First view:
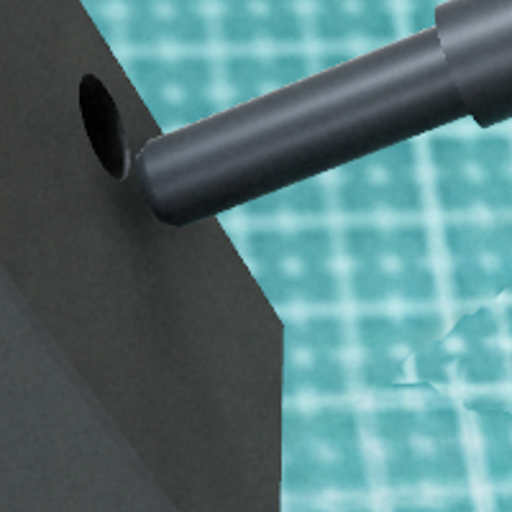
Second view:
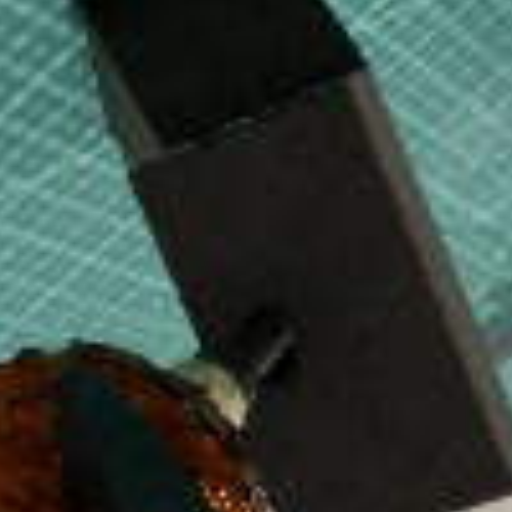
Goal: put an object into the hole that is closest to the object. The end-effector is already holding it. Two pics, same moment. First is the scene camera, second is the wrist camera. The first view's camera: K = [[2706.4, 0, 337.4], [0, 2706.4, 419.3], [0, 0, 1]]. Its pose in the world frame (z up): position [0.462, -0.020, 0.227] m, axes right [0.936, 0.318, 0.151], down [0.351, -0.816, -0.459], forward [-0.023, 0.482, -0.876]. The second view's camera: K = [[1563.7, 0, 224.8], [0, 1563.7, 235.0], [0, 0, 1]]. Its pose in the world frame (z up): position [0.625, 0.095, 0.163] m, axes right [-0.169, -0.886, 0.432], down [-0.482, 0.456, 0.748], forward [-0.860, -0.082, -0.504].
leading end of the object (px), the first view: (153,189)
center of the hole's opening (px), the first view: (104,126)
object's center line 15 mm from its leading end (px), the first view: (351,110)
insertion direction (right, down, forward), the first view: [-0.92, 0.27, 0.29]
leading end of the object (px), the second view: (271,325)
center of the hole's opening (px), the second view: (268,358)
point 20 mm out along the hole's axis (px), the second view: (233,401)
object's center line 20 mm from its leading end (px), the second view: (228,371)
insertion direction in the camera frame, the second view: [0.24, -0.18, 0.95]
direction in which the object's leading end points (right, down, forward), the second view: [0.29, -0.23, 0.93]
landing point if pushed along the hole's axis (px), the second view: (273,322)
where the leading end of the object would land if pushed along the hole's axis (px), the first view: (131,196)
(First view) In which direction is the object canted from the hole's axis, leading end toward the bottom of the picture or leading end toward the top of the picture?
down
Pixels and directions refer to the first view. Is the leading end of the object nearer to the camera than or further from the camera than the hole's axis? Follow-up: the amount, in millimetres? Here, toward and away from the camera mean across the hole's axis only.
further, 1 mm
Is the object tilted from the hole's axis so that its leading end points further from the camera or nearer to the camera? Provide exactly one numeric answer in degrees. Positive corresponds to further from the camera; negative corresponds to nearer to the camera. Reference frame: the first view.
-2
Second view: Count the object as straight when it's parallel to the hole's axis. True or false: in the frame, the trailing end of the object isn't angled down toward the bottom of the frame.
False
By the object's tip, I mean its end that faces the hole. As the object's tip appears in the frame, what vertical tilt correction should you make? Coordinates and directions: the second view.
Tip tilted down
